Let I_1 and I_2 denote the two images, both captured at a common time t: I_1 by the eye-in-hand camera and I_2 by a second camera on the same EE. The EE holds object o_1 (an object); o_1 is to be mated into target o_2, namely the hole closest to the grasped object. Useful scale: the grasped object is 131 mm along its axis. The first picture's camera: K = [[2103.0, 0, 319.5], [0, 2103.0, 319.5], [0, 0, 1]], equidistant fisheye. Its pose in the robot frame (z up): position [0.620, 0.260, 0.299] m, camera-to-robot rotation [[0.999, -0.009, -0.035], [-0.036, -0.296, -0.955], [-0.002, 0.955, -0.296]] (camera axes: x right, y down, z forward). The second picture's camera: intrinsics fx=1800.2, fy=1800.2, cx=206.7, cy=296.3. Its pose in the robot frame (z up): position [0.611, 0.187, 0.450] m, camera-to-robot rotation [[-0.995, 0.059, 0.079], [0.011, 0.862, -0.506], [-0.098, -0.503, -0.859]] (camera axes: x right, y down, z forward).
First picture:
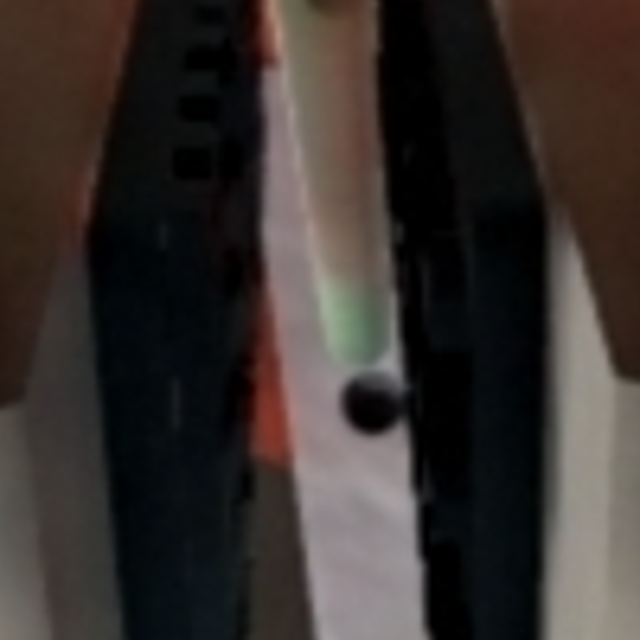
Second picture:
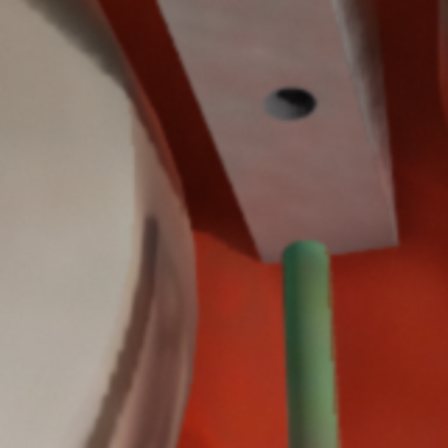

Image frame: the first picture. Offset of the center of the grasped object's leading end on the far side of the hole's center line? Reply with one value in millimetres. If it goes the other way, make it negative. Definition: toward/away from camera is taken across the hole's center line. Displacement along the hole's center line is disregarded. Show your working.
The first picture: leading end at (358, 335), hole at (373, 403)
The second picture: leading end at (305, 253), hole at (290, 104)
Let g be the gap along the axis, d the offset away from the first picture's camera, and s the offset to the right in the first picture
s ≈ -0.9 mm
In the first picture it looks 7.0 mm out along the axis: 0.26 g + 0.97 d + 0.01 s = 7.0
In the second picture it looks 20.6 mm out along the axis: 0.8 g + 0.59 d + 0.07 s = 20.6
Solving: g = 25.6 mm, d = 0.4 mm
So: 0.4
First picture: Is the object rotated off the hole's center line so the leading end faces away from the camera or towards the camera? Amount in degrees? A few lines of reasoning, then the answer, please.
If it were straight, the object would be seen about 17° from end-on
It's seen about 12° from end-on
Its back end leans 17 - 12 = 5° towards the camera, so its leading end points away from the camera
So: 5° away
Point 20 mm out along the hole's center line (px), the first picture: (369, 354)
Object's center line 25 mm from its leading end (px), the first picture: (352, 276)
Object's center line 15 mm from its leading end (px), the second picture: (309, 343)
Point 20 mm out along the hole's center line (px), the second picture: (296, 219)
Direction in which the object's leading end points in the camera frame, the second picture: [-0.01, -0.82, 0.57]
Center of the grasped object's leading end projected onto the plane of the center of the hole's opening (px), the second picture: (296, 105)
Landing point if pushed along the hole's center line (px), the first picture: (364, 400)
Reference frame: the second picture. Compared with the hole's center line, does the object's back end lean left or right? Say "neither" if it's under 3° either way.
neither
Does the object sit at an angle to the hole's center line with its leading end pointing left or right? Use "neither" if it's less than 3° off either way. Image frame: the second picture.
neither
